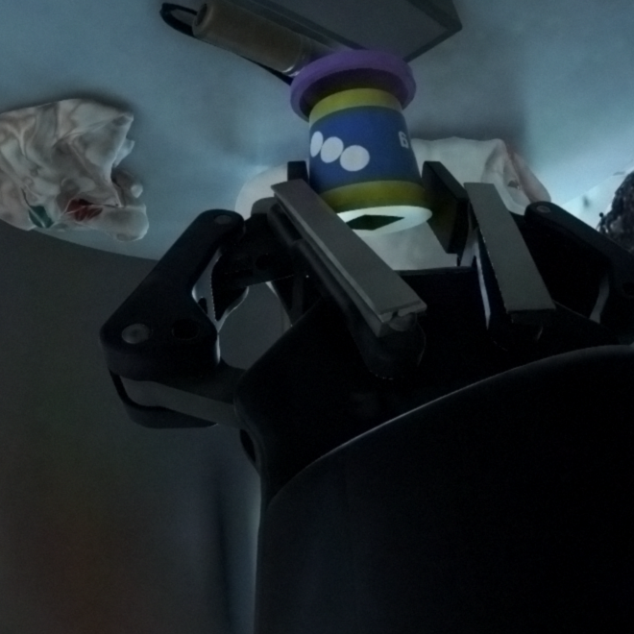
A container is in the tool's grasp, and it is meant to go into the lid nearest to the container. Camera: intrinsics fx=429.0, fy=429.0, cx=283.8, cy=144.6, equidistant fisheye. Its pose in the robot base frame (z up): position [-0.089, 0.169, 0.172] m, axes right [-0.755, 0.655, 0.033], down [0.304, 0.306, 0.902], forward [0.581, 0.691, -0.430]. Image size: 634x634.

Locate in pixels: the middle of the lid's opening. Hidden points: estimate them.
(353, 100)

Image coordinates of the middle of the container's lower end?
(354, 111)

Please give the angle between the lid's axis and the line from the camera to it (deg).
59 deg

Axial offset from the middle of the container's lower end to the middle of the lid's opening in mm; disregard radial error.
2.2 mm

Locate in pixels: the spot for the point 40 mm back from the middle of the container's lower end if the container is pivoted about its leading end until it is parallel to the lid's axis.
(365, 204)

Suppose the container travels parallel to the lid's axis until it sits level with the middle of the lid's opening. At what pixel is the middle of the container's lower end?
(354, 107)

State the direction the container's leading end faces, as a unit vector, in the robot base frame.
[0.00, -0.03, -1.00]

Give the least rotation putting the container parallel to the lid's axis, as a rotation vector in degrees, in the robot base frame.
[2, 0, 0]

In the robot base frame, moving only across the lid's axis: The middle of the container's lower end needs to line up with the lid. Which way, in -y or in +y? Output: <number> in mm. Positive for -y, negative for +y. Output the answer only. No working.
4.9

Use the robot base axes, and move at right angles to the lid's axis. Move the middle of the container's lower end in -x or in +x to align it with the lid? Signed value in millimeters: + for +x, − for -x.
-2.9

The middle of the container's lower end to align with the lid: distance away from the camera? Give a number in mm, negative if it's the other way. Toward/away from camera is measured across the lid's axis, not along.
-5.7

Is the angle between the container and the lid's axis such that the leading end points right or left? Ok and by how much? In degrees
left, 1 deg

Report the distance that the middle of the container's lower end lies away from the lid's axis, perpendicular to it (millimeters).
5.7 mm
